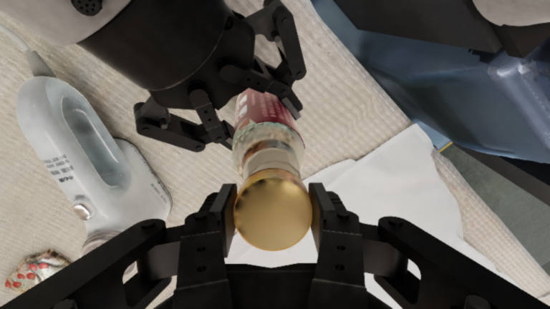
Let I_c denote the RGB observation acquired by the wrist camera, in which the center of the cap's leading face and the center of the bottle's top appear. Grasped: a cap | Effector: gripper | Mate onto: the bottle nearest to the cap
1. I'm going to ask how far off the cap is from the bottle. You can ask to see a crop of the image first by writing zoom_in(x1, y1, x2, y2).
zoom_in(210, 130, 340, 260)
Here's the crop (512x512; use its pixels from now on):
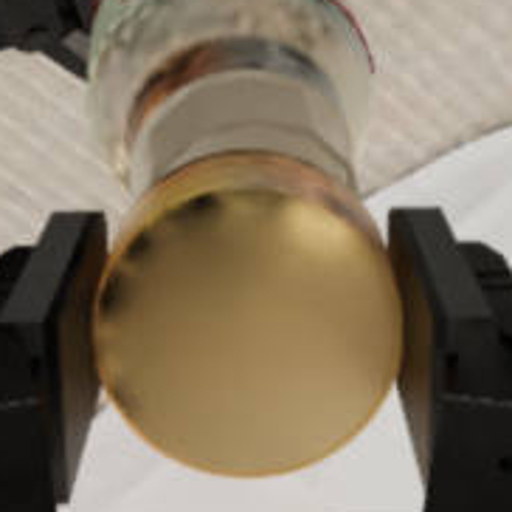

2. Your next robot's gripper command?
Swing the cap's tail end 4° to the right and 15° away from the viewer, pivoting on its leading end. Shift the cap 2.1 mm to the right and 1.7 mm toward the viewer. Then guide it straight on.
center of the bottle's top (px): (251, 217)
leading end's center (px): (248, 285)
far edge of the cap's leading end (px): (268, 414)
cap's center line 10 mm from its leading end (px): (248, 314)
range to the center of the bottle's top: 17.4 cm
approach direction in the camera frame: [-0.10, -0.45, 0.89]
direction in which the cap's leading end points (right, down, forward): [0.00, -0.22, 0.98]
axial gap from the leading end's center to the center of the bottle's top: 14.6 mm
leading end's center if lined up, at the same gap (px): (261, 273)
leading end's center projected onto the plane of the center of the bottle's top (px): (239, 228)
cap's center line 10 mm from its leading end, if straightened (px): (255, 329)
